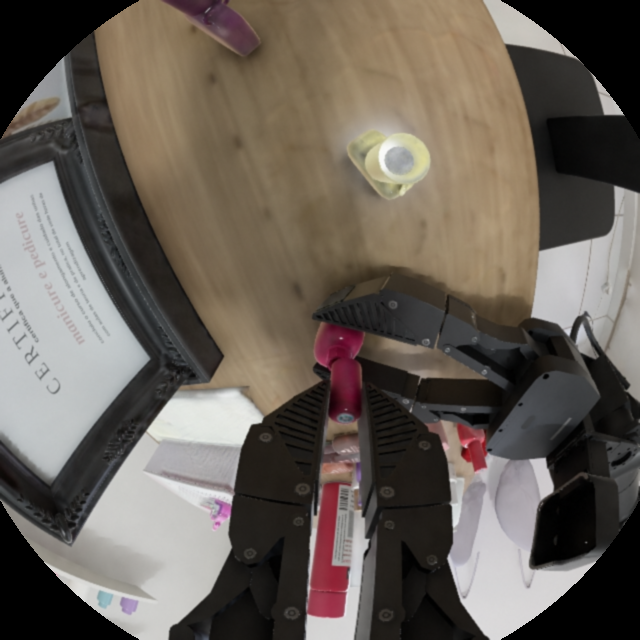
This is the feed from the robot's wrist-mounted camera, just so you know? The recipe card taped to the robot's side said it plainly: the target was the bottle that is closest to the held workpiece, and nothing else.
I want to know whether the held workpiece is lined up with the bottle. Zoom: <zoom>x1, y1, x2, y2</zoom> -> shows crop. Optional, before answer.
<zoom>290, 320, 400, 430</zoom>
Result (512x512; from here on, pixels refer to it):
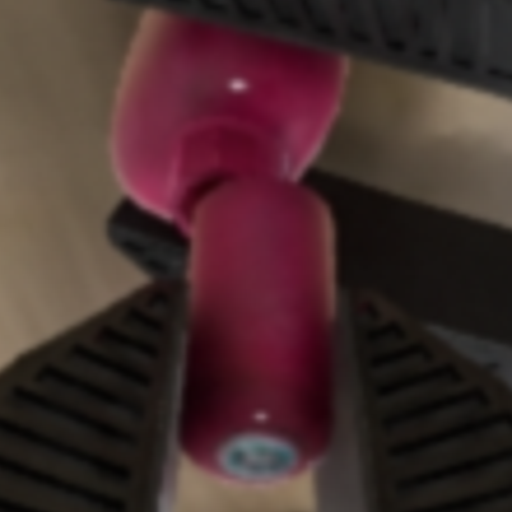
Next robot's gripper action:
Move the held workpiece 0.58 cm left. Then slide it straight on.
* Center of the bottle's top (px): (218, 207)
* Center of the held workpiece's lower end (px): (262, 223)
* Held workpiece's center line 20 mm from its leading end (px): (258, 342)
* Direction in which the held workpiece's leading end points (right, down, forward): [0.10, -0.56, 0.82]
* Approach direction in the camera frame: [0.11, -0.55, 0.83]
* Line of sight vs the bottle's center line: 43.3°
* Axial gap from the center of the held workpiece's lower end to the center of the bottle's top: 0.16 cm
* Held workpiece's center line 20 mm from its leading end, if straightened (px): (256, 340)
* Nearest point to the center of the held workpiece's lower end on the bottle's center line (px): (217, 216)
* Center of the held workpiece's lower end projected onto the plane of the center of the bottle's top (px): (262, 214)
